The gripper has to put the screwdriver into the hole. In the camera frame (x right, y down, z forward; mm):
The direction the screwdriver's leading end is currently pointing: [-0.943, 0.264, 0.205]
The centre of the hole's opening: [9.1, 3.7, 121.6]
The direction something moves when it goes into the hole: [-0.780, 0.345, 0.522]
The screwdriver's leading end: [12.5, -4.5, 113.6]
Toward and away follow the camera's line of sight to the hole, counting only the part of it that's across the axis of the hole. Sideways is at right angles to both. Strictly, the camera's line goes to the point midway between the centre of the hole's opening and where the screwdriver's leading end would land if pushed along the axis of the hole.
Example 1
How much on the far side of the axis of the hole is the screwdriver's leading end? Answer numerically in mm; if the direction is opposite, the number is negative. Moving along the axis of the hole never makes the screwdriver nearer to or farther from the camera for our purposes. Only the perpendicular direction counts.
-4
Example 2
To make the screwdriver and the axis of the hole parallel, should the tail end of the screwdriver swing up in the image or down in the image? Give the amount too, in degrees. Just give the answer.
up, 7°
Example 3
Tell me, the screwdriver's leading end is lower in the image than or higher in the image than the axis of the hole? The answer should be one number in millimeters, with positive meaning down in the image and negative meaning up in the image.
-6
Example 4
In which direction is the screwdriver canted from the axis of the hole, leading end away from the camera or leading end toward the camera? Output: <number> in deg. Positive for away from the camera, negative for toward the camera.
-20
